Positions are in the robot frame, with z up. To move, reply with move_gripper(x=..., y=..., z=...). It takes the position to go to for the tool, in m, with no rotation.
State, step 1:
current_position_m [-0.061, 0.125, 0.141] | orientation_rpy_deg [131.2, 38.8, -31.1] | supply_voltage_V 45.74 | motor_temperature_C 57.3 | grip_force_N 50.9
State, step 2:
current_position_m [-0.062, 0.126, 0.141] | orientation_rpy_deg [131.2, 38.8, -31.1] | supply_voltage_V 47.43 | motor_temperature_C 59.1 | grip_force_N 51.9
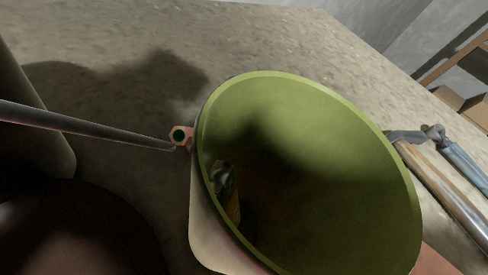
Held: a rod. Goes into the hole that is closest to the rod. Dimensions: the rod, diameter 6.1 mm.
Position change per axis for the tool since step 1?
[-0.001, 0.001, 0.000]
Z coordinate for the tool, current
0.141 m
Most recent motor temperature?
59.1 C
